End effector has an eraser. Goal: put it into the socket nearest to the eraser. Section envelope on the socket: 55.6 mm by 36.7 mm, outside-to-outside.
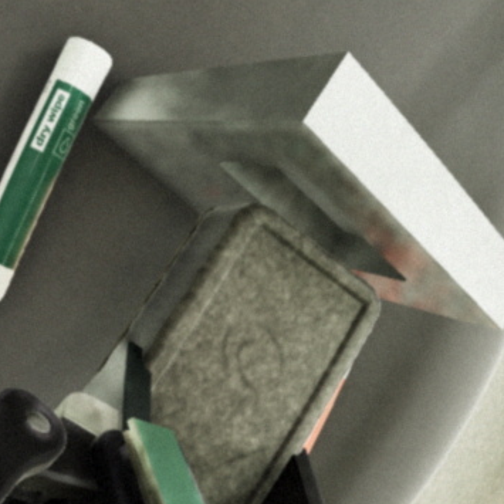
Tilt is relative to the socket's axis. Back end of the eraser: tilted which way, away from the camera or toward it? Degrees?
Toward the camera, 1.7°
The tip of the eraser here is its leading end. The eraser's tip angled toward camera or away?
away
